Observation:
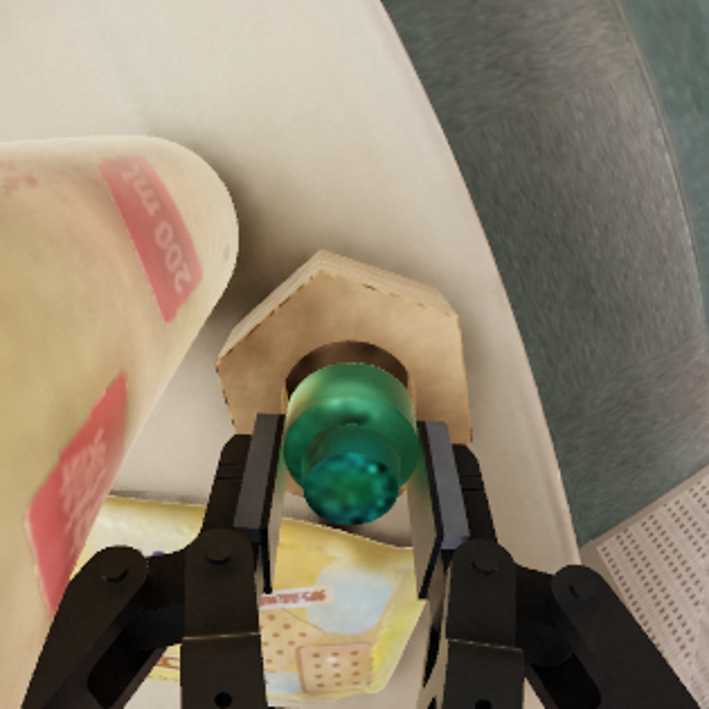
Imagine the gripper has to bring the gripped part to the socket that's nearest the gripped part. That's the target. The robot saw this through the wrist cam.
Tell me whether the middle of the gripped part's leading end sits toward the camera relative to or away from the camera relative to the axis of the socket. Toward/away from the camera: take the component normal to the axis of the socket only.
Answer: toward
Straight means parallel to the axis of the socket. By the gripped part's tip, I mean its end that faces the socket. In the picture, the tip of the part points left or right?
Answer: right
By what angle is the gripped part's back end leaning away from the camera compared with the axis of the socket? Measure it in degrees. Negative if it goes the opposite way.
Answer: 7.8
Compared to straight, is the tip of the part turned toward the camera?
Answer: Yes
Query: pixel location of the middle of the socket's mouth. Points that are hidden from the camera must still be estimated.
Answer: [348, 405]
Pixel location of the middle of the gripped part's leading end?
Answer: [351, 416]
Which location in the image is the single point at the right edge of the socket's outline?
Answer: [416, 400]
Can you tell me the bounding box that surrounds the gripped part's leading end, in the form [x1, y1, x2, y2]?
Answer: [288, 360, 414, 465]
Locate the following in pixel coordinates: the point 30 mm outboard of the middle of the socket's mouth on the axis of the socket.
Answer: [352, 462]
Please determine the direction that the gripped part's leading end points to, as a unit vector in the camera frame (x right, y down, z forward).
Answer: [0.06, -0.56, 0.83]
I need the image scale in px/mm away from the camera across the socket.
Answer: 3.4
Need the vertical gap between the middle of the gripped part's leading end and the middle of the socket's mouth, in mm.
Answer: 10.4 mm
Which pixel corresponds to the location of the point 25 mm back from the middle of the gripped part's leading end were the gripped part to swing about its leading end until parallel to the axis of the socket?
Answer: [355, 468]
